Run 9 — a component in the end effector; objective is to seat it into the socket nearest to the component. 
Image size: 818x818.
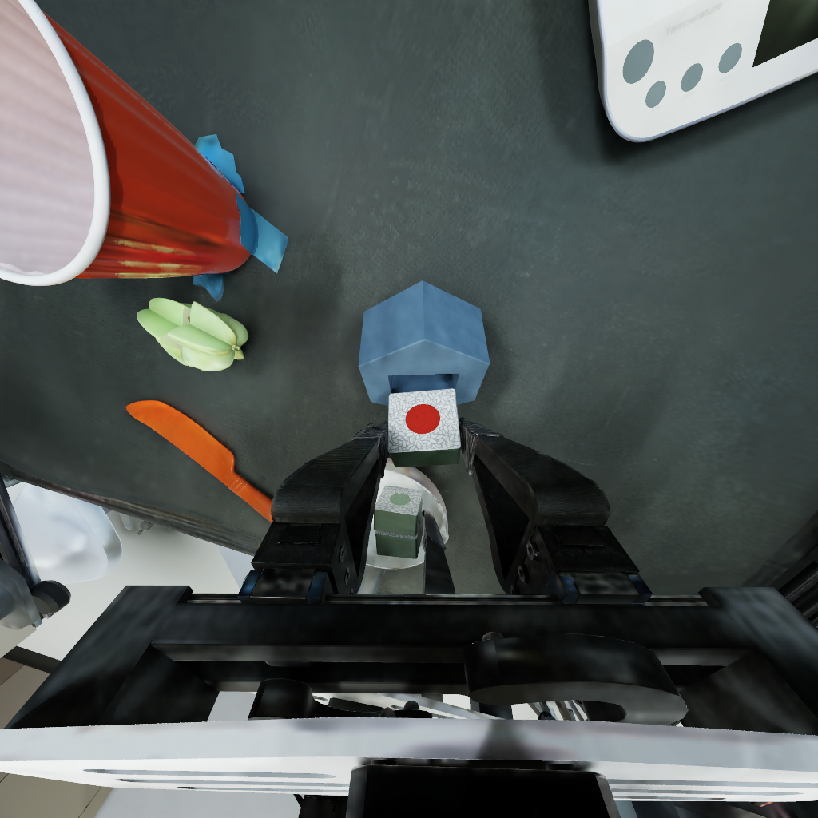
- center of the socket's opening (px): (423, 385)
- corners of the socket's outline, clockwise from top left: (387, 374), (459, 373), (453, 395), (391, 396)
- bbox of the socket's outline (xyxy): [387, 373, 459, 396]
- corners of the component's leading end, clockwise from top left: (388, 392), (455, 387), (454, 409), (395, 413)
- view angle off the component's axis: 55°

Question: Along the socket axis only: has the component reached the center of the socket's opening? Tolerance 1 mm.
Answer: no
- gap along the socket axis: 8.0 mm
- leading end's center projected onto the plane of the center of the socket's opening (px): (422, 390)

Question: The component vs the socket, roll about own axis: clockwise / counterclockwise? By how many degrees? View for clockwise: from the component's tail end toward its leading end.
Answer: counterclockwise, 5°

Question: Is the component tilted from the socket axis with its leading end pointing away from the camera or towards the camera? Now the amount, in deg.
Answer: away, 7°

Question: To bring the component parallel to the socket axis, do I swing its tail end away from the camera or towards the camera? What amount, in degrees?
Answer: away, 7°

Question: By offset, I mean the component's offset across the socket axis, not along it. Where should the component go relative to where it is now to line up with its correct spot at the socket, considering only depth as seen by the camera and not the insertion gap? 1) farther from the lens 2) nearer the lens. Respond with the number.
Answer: 2

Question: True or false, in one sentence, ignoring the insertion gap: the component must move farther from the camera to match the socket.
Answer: False, it must not move farther from the camera.

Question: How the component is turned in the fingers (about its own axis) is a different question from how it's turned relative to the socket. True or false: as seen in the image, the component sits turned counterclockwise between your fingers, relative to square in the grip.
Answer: True

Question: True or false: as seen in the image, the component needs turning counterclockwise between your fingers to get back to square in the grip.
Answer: False
